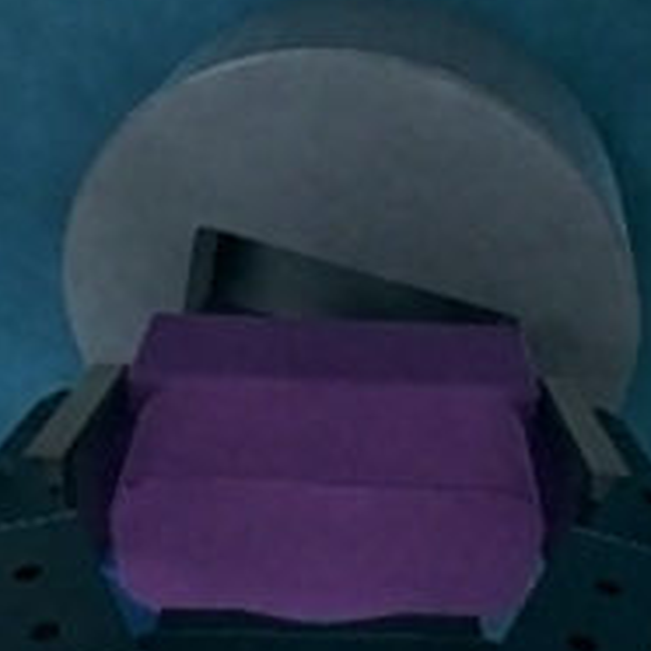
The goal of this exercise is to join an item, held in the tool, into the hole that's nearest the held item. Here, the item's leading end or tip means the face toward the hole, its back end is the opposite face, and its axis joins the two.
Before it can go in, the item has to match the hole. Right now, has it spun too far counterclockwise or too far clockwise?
counterclockwise
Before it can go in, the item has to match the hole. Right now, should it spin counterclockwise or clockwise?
clockwise
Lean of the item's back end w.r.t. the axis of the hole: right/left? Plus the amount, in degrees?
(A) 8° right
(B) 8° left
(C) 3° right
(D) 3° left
A
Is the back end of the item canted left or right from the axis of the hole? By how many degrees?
Right, 8°
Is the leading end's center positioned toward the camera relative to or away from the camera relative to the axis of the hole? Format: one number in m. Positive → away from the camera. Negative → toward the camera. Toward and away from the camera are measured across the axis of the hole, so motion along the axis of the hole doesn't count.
-0.0028
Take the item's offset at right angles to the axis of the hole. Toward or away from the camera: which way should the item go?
Away from the camera
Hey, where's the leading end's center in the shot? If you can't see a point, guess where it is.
(335, 392)
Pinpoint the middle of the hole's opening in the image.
(342, 336)
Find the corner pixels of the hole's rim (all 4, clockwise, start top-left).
(196, 222), (523, 318), (472, 438), (175, 354)
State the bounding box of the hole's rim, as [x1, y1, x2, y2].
[175, 222, 523, 438]
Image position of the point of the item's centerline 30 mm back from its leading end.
(329, 513)
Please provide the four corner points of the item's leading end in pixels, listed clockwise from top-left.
(146, 310), (525, 326), (500, 463), (161, 452)
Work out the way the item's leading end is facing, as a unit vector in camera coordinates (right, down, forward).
[-0.02, -0.55, 0.84]
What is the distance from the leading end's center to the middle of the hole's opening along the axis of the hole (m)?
0.0209 m
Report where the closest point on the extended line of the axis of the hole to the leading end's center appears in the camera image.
(323, 401)
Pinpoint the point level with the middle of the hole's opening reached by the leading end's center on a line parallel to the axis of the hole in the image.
(353, 328)
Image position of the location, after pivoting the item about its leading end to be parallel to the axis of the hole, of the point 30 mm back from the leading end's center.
(301, 512)
